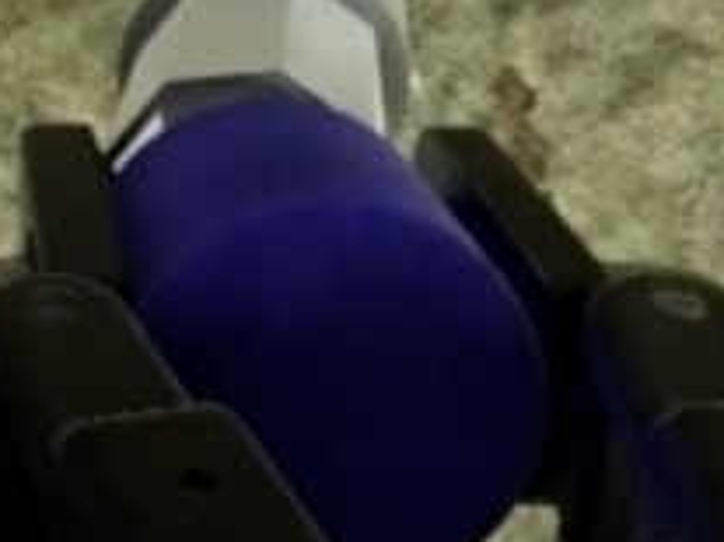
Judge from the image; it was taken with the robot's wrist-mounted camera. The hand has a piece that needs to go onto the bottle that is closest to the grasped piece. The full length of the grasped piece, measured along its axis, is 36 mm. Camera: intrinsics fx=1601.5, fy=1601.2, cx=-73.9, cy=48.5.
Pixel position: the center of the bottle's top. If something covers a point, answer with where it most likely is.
(240, 200)
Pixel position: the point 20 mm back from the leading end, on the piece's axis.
(304, 355)
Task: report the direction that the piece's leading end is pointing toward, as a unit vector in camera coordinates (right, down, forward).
[0.01, -0.25, 0.97]
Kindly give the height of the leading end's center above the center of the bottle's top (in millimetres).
7
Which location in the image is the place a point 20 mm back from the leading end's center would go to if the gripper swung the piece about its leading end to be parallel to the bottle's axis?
(248, 375)
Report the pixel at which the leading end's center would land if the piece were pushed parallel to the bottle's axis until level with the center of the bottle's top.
(264, 235)
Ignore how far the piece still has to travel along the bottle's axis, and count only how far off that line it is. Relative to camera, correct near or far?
Near
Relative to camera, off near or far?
Far
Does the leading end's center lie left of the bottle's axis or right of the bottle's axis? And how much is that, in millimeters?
3 mm right
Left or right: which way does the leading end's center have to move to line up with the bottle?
left
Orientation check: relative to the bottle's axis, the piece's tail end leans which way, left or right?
right
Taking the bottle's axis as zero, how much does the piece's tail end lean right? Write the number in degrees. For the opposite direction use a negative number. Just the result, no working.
13
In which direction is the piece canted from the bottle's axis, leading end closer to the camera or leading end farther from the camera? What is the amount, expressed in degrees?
7° farther
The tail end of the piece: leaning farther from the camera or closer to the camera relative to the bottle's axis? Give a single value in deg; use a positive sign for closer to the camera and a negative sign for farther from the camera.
7
